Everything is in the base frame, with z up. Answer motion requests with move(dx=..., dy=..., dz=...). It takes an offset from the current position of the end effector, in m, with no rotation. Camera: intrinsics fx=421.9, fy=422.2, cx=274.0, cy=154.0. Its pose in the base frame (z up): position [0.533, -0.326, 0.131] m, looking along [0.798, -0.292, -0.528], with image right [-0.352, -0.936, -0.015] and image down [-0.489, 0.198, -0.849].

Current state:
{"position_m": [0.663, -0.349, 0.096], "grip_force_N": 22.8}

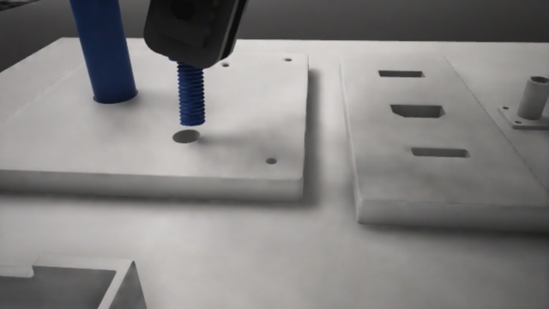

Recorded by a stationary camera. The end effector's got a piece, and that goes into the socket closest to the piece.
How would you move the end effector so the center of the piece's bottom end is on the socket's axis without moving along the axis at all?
move(dx=0.001, dy=0.002, dz=0.000)
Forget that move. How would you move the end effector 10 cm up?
move(dx=0.000, dy=0.000, dz=0.100)
